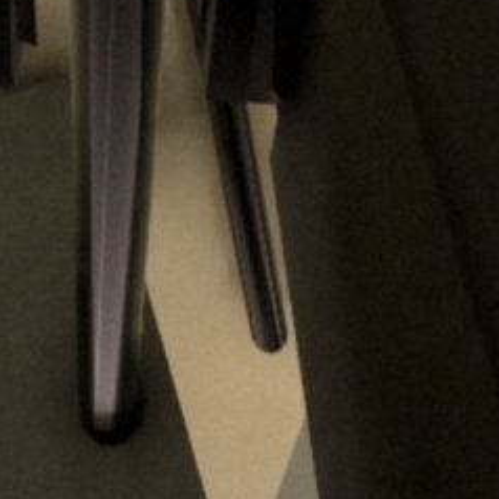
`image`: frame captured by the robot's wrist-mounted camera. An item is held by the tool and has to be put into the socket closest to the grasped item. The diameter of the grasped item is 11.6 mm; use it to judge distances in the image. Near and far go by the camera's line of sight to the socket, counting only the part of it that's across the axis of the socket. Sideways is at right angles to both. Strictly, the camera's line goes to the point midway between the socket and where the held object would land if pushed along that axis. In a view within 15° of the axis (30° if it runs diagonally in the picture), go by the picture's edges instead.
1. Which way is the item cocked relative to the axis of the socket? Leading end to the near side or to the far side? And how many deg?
14° to the far side
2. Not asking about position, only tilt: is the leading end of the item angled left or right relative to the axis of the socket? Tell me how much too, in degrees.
6° left
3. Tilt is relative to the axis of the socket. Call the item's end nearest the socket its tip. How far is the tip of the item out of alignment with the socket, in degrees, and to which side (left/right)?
6 degrees, left
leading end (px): (106, 388)
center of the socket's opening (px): (111, 396)
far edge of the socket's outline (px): (98, 355)
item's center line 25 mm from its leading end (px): (108, 338)
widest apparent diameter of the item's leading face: 84 px
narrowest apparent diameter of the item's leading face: 58 px
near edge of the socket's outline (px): (125, 441)
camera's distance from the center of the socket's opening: 23.1 cm
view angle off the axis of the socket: 27°
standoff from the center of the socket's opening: 1.8 mm
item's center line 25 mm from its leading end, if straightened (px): (81, 306)
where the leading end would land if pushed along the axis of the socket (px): (108, 394)
